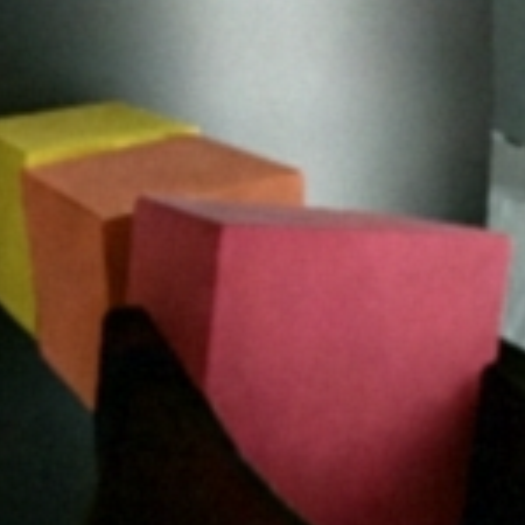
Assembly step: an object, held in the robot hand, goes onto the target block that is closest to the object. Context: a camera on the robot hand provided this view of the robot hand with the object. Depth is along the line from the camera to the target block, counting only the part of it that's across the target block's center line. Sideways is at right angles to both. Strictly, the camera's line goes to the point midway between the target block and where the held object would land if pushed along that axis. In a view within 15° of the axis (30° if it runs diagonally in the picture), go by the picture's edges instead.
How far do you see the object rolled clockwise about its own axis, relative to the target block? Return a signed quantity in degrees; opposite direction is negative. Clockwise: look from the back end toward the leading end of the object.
14
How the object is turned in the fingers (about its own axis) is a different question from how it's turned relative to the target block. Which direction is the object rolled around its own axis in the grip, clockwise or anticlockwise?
Clockwise
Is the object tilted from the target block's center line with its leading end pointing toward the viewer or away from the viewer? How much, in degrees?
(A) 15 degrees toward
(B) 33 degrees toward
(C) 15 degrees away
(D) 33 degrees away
C
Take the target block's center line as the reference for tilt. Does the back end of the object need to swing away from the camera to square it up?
Yes
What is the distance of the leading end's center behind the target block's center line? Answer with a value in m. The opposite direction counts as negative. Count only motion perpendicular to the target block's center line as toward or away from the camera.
0.000
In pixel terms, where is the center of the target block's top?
[216, 308]
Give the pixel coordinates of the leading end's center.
[245, 326]
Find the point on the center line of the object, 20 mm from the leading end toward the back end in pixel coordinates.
[302, 362]
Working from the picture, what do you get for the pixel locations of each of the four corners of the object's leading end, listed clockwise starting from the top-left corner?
[133, 193], [370, 210], [337, 443], [108, 442]
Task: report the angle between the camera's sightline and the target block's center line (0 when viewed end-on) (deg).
37
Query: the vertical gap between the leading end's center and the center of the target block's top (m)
0.007
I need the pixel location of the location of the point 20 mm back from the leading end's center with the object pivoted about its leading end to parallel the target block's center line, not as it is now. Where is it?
[328, 382]
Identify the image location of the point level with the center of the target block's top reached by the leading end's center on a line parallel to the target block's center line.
[218, 308]
